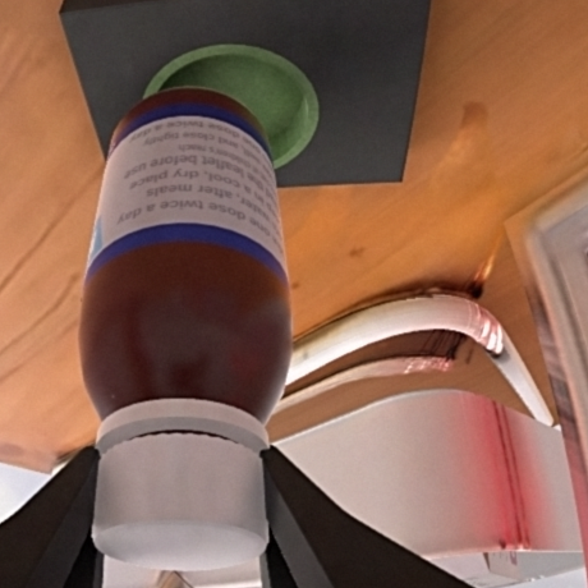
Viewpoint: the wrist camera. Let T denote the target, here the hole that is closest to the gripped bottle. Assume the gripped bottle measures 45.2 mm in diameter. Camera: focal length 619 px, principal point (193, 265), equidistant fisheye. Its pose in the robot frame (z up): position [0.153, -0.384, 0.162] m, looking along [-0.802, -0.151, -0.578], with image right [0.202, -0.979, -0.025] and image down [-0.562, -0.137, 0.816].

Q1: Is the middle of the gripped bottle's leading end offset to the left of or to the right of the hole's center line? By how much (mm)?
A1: Left, 11.6 mm
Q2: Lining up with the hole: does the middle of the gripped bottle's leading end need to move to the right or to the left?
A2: Right
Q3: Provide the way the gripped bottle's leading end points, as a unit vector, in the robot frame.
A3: [-0.14, -0.02, -0.99]
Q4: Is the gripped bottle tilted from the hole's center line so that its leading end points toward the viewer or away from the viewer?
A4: Away
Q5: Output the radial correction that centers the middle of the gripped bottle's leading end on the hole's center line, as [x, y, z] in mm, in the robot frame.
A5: [-1.3, -12.2, 0.0]
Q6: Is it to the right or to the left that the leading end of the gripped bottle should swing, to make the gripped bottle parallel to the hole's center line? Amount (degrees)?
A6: Right, 1°
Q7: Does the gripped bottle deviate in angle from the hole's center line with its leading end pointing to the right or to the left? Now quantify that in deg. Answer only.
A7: Left, 1°
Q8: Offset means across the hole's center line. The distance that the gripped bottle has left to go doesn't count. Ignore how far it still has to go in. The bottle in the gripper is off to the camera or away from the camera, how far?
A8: To the camera, 4.0 mm.
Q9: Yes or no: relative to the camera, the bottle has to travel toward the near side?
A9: No
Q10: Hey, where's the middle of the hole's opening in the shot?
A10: (230, 117)
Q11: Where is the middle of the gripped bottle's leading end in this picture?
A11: (190, 148)
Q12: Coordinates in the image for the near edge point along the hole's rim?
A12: (232, 53)
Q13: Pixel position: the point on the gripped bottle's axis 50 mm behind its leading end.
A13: (186, 278)
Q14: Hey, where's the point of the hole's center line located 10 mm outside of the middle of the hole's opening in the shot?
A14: (230, 139)
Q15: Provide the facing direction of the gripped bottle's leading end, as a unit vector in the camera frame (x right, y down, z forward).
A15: [0.01, -0.72, 0.69]
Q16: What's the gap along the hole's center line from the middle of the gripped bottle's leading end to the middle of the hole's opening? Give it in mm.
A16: 18.3 mm
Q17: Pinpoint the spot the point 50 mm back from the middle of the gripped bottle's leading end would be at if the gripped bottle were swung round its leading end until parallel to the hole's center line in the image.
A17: (184, 297)
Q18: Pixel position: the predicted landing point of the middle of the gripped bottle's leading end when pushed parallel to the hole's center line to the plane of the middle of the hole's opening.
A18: (192, 107)
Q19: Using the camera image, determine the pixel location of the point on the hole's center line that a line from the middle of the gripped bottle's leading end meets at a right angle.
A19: (231, 158)
